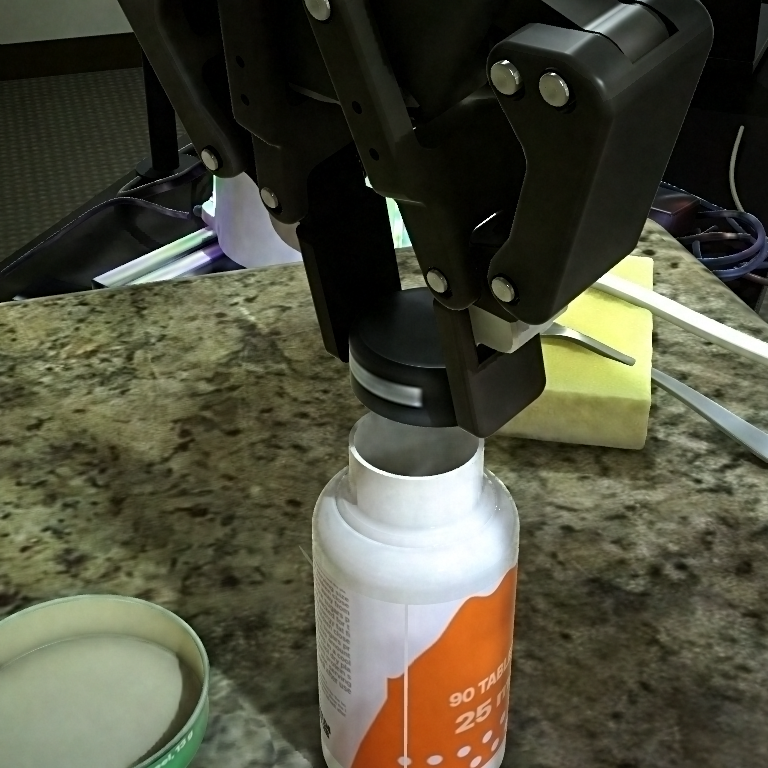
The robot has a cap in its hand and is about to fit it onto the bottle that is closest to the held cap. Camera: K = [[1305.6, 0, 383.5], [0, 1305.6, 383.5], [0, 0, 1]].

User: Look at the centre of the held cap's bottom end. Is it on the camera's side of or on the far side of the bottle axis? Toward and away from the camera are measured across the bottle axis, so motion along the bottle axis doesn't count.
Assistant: far side
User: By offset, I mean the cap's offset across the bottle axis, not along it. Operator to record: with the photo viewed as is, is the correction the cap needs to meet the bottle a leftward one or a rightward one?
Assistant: Leftward
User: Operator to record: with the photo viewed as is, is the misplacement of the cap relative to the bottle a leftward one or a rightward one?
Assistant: Rightward
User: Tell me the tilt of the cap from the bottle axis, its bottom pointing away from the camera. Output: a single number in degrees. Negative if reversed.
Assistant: 0
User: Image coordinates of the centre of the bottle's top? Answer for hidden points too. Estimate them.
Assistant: (416, 439)
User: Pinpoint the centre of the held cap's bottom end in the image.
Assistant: (437, 379)
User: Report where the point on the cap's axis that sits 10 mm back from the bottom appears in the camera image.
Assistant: (437, 341)
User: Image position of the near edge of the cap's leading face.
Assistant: (437, 429)
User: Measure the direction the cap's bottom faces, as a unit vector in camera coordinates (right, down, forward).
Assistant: [0.02, 0.84, 0.54]
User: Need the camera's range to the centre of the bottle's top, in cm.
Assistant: 30.4 cm
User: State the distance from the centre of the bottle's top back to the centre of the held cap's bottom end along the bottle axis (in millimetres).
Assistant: 14 mm
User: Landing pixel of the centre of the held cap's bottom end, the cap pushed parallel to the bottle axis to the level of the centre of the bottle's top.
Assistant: (436, 428)
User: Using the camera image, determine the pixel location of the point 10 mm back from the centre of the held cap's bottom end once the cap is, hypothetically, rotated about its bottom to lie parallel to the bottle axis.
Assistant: (438, 341)
